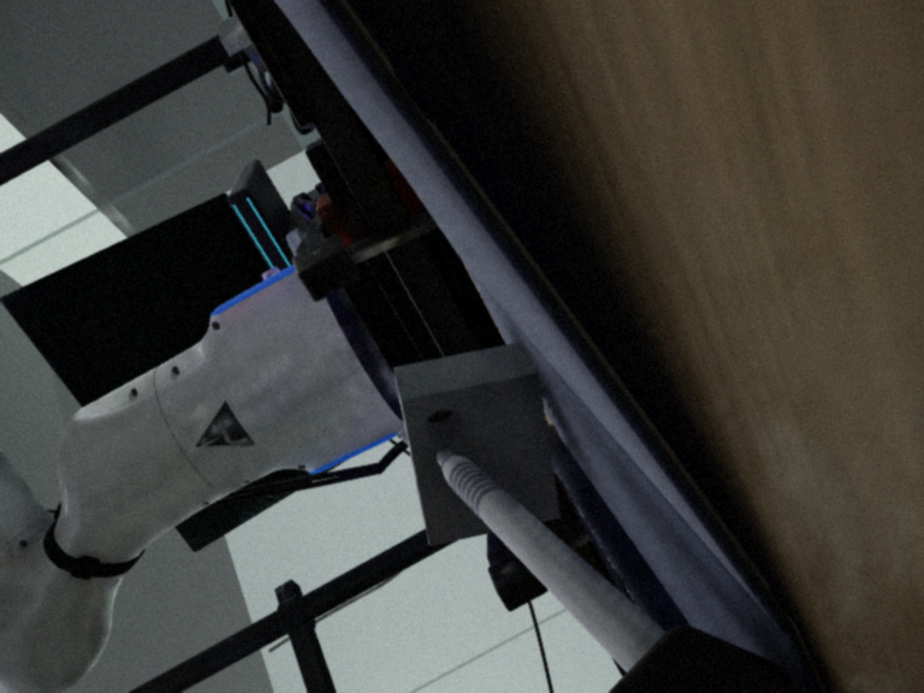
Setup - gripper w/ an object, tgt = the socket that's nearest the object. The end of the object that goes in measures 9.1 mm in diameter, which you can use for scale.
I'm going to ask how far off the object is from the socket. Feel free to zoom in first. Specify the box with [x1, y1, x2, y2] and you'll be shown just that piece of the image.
[380, 400, 530, 550]
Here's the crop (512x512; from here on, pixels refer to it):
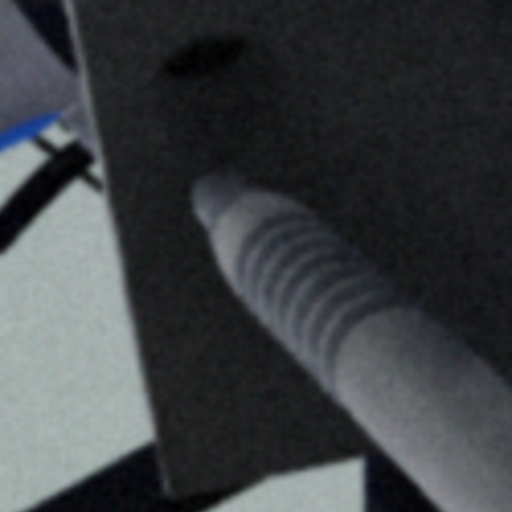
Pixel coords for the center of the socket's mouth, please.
(224, 108)
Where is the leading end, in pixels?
(213, 193)
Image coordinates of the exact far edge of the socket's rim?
(246, 176)
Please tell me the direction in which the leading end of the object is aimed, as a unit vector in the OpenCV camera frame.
[-0.27, -0.12, 0.95]
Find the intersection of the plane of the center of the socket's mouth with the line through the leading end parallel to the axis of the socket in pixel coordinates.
(202, 161)
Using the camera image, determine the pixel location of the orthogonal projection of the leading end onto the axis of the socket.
(234, 138)
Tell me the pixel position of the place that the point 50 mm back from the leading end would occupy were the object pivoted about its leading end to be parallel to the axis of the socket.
(296, 455)
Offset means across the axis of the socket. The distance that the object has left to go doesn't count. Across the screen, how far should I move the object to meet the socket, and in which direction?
3 mm to the right
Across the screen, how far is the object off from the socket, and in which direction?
3 mm to the left
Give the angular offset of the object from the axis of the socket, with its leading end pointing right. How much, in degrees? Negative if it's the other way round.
-9.6
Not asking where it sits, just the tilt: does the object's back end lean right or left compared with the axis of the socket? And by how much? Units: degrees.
right, 9.6°
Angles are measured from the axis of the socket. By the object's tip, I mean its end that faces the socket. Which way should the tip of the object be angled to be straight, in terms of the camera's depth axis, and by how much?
Toward the camera, 4.4°
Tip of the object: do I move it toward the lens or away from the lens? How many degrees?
Toward the lens, 4.4°
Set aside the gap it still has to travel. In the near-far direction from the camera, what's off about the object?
It's too far from the camera.
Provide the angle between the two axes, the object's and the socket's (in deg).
10.6°
